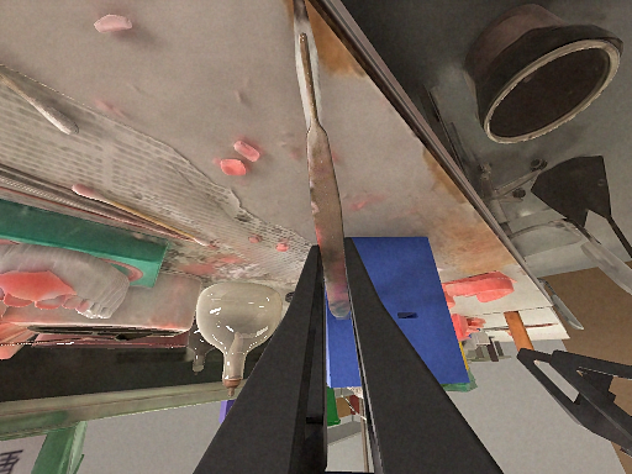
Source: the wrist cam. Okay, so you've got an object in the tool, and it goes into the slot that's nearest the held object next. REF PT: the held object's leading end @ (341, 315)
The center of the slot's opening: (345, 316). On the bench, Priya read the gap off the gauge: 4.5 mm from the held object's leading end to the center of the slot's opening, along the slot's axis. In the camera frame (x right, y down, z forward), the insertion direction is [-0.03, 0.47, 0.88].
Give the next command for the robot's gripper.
Swing the object's tail end 10 degrees to the right and 19 degrees toward the bottom of the picture, pivoting on its leading end. Shift the object 3.6 mm to the right. Then guide it straight in.
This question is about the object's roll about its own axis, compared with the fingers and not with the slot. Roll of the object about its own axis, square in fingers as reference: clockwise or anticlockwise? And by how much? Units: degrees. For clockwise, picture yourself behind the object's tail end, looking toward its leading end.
0 degrees
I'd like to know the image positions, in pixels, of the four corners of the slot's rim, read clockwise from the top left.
(335, 314), (355, 313), (356, 319), (335, 320)
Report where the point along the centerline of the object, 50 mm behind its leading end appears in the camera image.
(333, 261)
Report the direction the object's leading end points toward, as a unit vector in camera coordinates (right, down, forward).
[0.14, 0.72, 0.67]
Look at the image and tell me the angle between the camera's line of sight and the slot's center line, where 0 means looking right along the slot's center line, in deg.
12 degrees
